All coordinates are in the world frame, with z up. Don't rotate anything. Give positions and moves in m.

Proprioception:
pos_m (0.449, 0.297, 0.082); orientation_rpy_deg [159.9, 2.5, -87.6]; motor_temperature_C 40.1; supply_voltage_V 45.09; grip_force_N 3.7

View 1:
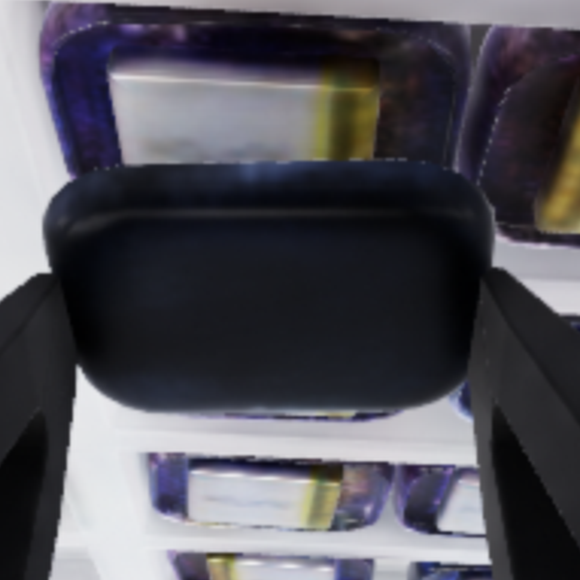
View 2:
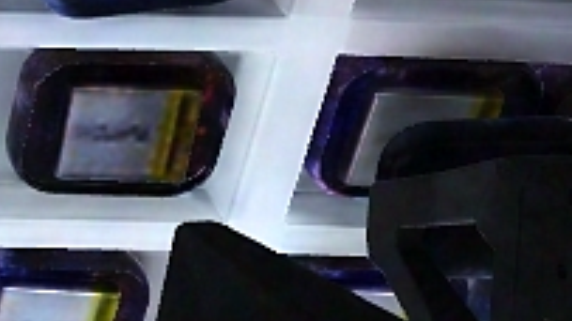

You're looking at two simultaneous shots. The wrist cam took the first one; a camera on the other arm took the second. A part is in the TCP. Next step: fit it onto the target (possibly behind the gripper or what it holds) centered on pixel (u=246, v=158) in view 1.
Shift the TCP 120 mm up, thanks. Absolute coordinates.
(0.449, 0.297, 0.202)
